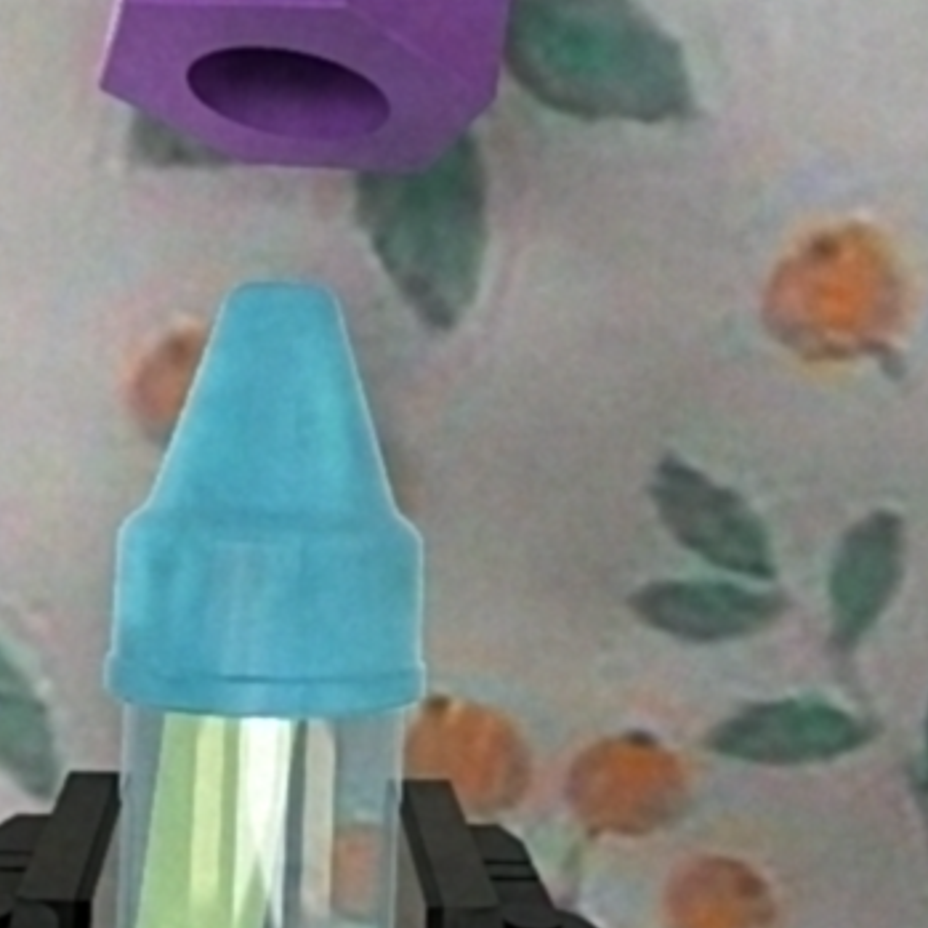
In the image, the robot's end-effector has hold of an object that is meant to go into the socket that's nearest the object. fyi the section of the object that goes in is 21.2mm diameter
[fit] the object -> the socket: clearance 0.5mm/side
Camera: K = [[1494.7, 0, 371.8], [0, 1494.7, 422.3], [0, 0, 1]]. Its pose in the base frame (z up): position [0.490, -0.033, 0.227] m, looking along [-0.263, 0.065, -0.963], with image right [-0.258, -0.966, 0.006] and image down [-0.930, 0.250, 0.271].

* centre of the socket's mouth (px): (288, 96)
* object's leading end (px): (282, 288)
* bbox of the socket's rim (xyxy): [186, 46, 390, 140]
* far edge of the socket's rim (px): (282, 136)
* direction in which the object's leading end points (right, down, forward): [0.04, -1.00, 0.03]
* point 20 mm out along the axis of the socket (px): (258, 270)
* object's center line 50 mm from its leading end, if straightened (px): (199, 771)
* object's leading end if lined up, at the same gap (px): (255, 284)

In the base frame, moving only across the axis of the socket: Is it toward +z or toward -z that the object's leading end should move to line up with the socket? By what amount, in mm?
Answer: -z, 0.2 mm

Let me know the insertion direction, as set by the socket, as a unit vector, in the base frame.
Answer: [0.80, -0.37, -0.47]

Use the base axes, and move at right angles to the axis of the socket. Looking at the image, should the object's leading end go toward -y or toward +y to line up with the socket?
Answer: +y

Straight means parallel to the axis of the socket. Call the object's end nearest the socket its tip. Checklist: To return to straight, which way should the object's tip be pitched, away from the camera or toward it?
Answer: The tip should be pitched 10° away from the camera.

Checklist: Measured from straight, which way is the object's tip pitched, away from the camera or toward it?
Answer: The tip is pitched 10° toward the camera.

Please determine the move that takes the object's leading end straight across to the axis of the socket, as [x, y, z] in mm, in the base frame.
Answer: [1.1, 2.6, -0.2]

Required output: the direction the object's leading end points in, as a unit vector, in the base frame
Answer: [0.91, -0.29, -0.30]

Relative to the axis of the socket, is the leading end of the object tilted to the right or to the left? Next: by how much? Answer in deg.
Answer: left, 7 degrees

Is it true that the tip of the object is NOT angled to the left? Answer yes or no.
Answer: no
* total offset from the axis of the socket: 2.8 mm
